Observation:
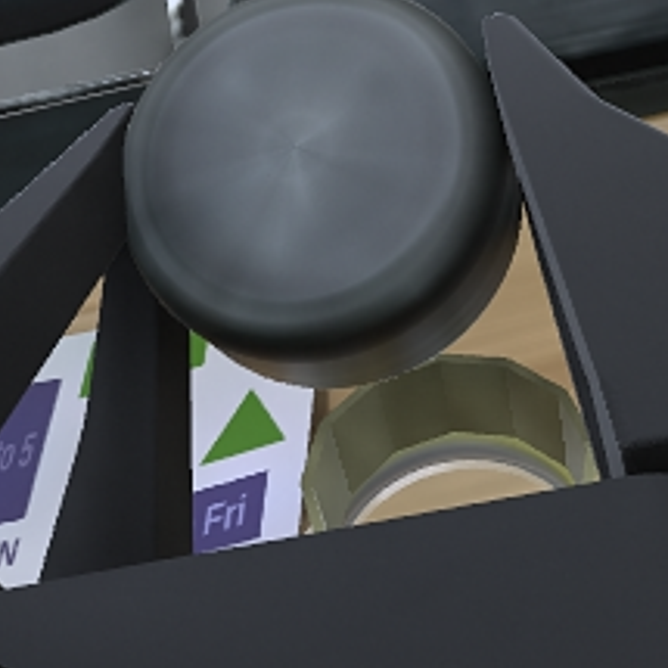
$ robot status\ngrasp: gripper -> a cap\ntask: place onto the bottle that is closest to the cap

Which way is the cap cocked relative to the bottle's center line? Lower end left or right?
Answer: Right
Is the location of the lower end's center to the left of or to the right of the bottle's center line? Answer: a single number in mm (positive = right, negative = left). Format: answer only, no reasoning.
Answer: -5.1
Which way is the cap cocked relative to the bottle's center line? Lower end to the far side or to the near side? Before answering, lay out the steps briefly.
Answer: If it were straight, the cap would be seen about 52° from end-on
It's seen about 24° from end-on
Its back end leans 52 - 24 = 28° to the near side, so its lower end points to the far side
Answer: Far side
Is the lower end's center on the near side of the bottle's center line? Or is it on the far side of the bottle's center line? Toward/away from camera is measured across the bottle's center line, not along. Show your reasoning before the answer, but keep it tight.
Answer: Lower end at (340, 206), bottle at (446, 464)
Gap along the axis ≈ 31.0 mm
Pushed straight on, it lands at (386, 389)
Its miss has a component of 87.0 px to the far side
Scale that way ≈ 6.3 px/mm
Offset = 87.0 / 6.3 = 13.8 mm
Answer: Far side
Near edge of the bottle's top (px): (480, 596)
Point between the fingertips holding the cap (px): (323, 102)
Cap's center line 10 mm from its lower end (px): (317, 175)
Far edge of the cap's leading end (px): (292, 55)
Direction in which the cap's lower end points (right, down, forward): [0.23, 0.39, 0.89]
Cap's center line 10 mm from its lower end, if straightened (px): (322, 136)
